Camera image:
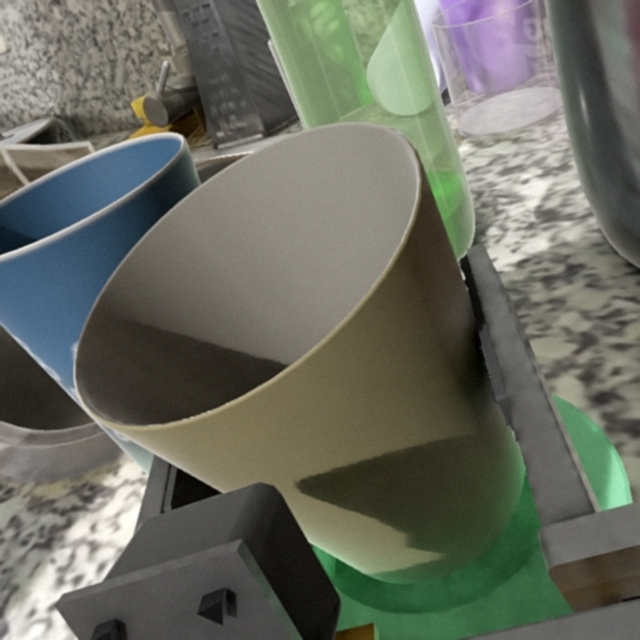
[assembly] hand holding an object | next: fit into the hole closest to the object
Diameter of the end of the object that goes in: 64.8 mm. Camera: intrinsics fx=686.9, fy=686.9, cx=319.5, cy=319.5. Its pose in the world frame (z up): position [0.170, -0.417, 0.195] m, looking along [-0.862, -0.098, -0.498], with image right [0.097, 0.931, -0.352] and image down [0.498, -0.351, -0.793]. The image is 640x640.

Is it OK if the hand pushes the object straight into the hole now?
No. Swing the object's back end 11° right and 7° away from the camera, pivoting on its leading end. Then slide it straight in.
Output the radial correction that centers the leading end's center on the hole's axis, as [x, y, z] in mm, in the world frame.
[0.1, -1.1, 0.0]
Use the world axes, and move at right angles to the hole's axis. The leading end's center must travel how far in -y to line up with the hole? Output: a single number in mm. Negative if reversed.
1.1
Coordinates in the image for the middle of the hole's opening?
(425, 500)
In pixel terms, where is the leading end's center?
(422, 482)
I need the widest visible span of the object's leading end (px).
210 px
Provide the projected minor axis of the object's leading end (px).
170 px
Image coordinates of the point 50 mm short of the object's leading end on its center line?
(336, 378)
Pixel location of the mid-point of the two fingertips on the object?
(340, 344)
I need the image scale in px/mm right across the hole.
3.5
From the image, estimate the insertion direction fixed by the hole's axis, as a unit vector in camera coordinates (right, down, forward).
[0.35, 0.79, 0.50]
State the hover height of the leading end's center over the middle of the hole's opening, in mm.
7.4 mm
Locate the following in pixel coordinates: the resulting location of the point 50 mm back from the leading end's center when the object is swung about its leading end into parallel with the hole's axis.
(366, 345)
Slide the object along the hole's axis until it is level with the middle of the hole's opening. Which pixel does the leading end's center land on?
(429, 499)
